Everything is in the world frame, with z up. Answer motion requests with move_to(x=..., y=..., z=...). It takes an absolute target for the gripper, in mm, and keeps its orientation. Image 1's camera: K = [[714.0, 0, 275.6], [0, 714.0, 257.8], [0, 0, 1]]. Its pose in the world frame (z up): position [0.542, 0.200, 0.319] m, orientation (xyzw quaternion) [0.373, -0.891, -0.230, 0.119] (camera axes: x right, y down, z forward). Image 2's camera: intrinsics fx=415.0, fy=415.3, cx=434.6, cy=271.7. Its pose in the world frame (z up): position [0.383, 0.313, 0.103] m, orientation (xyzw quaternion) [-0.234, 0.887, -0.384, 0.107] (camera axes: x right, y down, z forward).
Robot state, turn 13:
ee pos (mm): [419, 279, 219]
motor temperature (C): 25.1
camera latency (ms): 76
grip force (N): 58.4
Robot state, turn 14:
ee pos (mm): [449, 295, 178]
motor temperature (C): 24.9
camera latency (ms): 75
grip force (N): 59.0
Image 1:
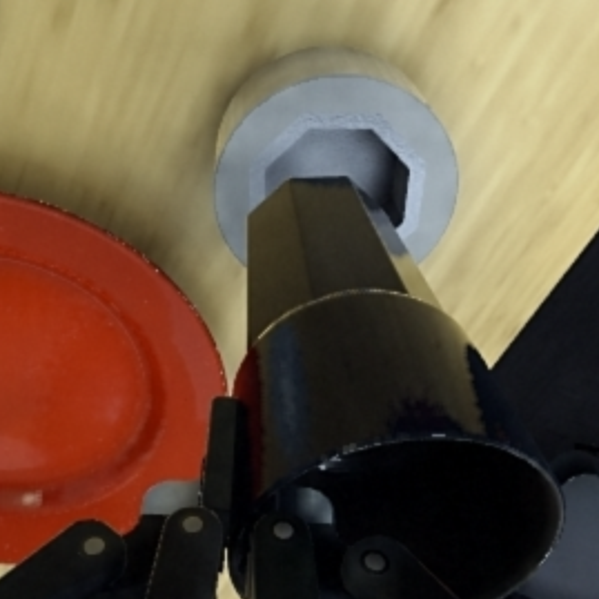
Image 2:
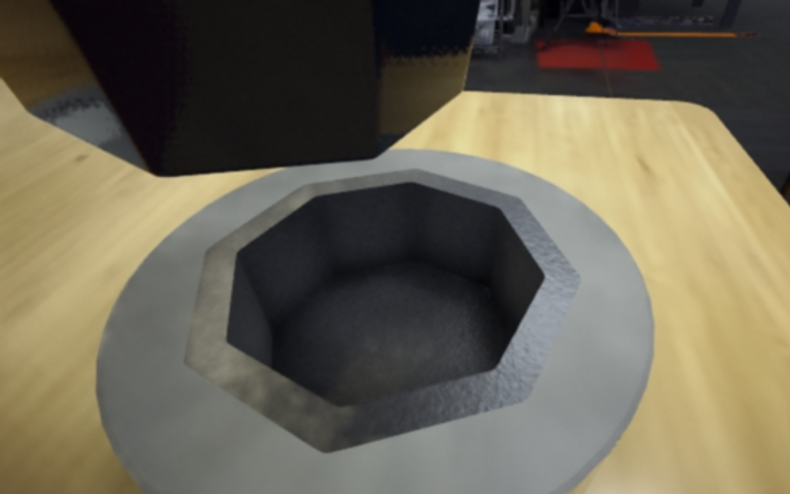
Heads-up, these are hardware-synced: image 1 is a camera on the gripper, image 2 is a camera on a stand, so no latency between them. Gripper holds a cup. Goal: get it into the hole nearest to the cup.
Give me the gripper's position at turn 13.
[419, 279, 219]

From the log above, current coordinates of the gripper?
[449, 295, 178]

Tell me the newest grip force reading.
59.0 N

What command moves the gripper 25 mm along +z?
move_to(x=449, y=295, z=203)
